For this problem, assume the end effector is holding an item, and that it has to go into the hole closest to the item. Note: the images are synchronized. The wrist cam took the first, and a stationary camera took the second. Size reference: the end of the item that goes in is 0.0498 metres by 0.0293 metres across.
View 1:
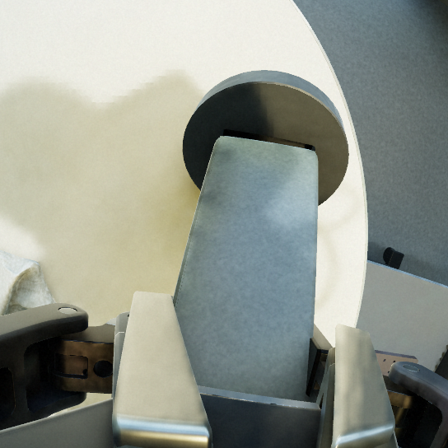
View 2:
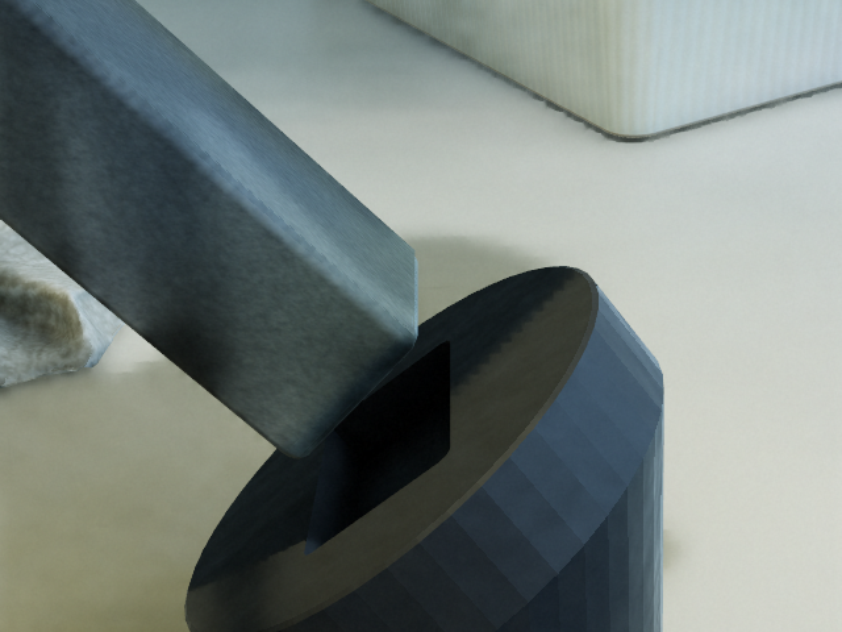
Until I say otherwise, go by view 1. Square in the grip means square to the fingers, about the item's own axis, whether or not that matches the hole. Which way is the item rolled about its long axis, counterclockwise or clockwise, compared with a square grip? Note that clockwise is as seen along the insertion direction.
counterclockwise

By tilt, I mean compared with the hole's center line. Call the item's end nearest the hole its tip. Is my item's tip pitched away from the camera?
No.

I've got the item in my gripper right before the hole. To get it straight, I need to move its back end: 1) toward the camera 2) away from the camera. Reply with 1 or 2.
1

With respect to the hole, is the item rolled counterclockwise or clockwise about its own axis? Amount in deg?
counterclockwise, 1.4°

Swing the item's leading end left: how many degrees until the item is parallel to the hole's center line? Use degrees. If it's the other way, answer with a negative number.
0.7

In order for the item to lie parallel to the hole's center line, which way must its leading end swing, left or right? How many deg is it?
left, 0.7°

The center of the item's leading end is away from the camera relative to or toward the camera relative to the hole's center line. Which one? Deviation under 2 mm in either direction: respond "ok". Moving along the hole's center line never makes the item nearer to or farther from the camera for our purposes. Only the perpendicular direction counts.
toward
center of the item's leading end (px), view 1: (265, 161)
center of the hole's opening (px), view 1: (264, 159)
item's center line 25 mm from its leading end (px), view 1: (259, 196)
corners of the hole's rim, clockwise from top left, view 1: (221, 128), (316, 146), (302, 188), (216, 173)
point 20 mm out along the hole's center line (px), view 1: (261, 180)
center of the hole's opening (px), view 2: (382, 438)
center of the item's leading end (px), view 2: (367, 357)
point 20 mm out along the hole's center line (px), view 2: (310, 357)
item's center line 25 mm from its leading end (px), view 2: (258, 263)
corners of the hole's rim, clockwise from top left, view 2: (328, 426), (450, 336), (450, 454), (302, 559)
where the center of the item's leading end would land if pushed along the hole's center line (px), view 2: (416, 413)
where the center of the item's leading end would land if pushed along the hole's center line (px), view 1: (266, 147)

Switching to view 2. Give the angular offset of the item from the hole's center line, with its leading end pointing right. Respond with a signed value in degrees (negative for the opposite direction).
7.9

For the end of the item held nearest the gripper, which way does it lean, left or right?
left

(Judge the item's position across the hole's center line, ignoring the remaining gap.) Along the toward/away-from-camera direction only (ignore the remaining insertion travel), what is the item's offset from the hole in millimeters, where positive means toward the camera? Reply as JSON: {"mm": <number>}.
{"mm": 2.2}

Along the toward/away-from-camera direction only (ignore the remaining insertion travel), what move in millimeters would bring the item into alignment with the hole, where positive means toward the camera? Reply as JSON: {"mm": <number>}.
{"mm": -2.2}
